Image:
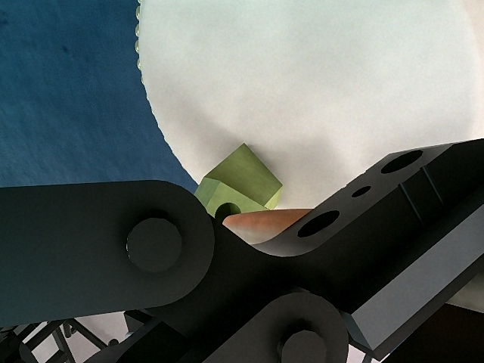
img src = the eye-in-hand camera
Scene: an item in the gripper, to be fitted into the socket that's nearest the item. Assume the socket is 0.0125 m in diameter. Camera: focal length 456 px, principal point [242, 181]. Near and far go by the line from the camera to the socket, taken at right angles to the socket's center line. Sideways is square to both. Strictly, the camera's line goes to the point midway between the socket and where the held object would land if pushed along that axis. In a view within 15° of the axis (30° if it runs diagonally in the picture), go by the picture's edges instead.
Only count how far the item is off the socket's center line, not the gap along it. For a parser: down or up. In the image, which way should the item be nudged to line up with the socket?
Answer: up
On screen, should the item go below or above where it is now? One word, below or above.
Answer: above
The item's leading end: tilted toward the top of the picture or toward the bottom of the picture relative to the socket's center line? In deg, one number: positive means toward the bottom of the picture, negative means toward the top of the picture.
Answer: 6
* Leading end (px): [231, 226]
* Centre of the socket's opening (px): [228, 216]
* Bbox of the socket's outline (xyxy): [214, 202, 241, 230]
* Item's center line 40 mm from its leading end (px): [267, 231]
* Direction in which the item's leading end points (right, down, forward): [-0.33, 0.05, 0.94]
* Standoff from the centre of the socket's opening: 12.2 mm
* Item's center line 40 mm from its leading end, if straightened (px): [264, 244]
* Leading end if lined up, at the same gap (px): [236, 220]
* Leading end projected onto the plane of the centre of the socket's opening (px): [223, 221]
